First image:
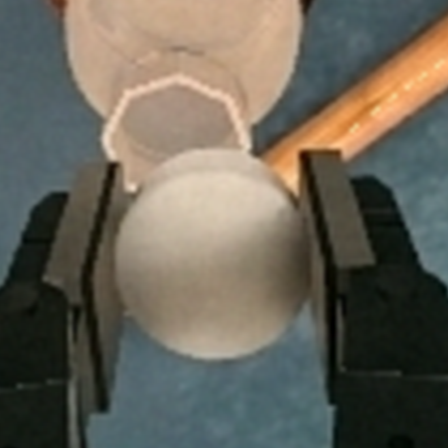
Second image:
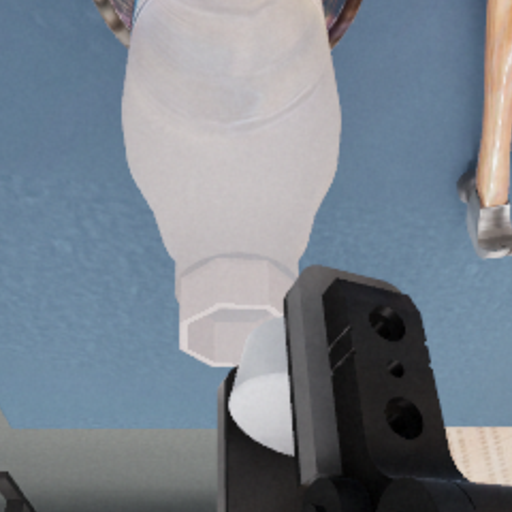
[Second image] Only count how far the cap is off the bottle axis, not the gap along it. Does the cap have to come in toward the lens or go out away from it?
in
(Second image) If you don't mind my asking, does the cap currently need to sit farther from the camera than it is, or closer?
closer
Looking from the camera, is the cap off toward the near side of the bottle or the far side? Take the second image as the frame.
Far side
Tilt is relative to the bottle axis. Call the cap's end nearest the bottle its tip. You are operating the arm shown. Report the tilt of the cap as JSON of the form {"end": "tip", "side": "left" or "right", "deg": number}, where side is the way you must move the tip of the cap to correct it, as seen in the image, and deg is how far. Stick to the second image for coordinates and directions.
{"end": "tip", "side": "left", "deg": 14}
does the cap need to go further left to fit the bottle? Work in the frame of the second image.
yes
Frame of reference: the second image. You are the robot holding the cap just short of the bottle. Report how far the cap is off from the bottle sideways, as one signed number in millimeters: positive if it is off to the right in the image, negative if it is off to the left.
+16 mm
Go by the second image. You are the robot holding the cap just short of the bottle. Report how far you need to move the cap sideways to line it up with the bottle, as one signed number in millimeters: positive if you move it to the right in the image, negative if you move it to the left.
-16 mm
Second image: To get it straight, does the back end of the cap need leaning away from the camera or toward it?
Away from the camera
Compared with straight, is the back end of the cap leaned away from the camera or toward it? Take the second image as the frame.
Toward the camera
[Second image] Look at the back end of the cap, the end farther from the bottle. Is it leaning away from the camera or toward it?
Toward it
